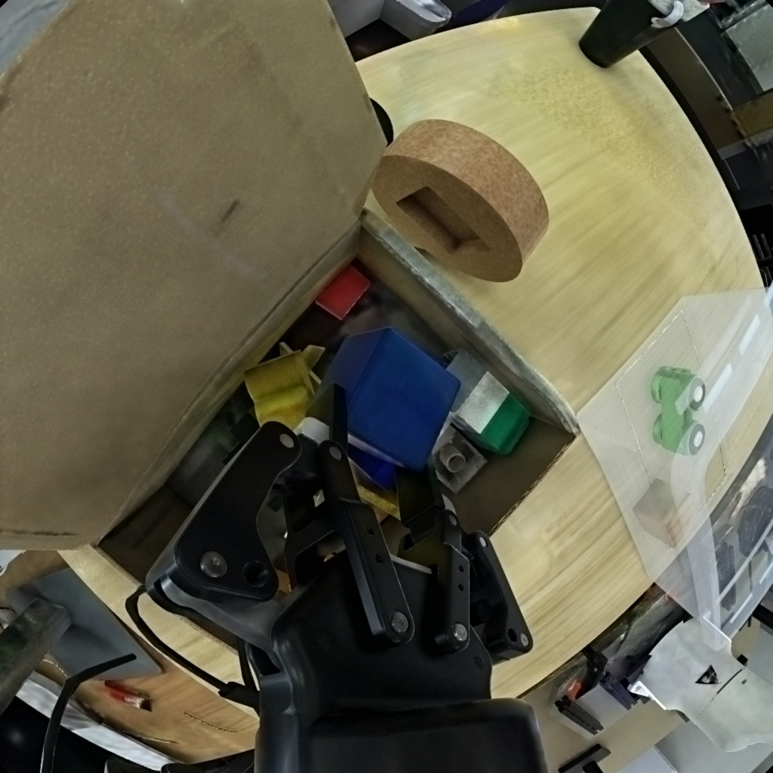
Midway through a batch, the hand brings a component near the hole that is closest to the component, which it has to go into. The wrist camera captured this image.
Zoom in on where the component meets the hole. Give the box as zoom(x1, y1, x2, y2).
zoom(290, 90, 730, 530)
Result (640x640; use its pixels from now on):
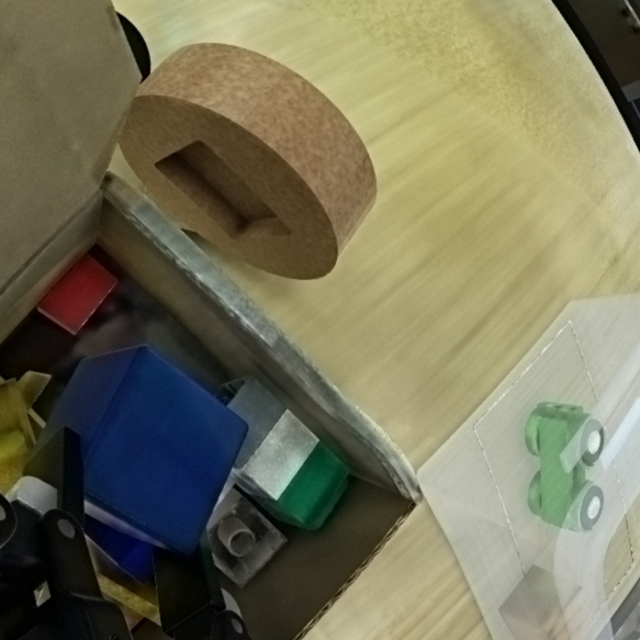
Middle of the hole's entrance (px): (219, 195)
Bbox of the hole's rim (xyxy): [152, 138, 294, 240]
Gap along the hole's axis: 76 mm
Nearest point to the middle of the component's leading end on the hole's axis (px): (103, 347)
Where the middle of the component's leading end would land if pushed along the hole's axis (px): (283, 226)

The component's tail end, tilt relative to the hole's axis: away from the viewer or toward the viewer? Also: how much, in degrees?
Toward, 15°

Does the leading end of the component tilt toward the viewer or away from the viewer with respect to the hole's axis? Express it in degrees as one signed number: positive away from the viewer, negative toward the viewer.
15

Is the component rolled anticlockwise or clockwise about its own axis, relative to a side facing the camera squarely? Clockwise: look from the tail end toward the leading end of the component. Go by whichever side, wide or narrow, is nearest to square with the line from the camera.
Clockwise

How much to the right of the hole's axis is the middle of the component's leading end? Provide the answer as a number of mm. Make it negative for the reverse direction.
26

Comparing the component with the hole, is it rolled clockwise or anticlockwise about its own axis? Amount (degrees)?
Clockwise, 2°

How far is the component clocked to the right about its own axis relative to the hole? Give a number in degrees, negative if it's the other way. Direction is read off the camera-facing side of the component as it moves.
2

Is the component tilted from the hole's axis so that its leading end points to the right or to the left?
Left

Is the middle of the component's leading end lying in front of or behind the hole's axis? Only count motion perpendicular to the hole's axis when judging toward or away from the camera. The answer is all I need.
In front
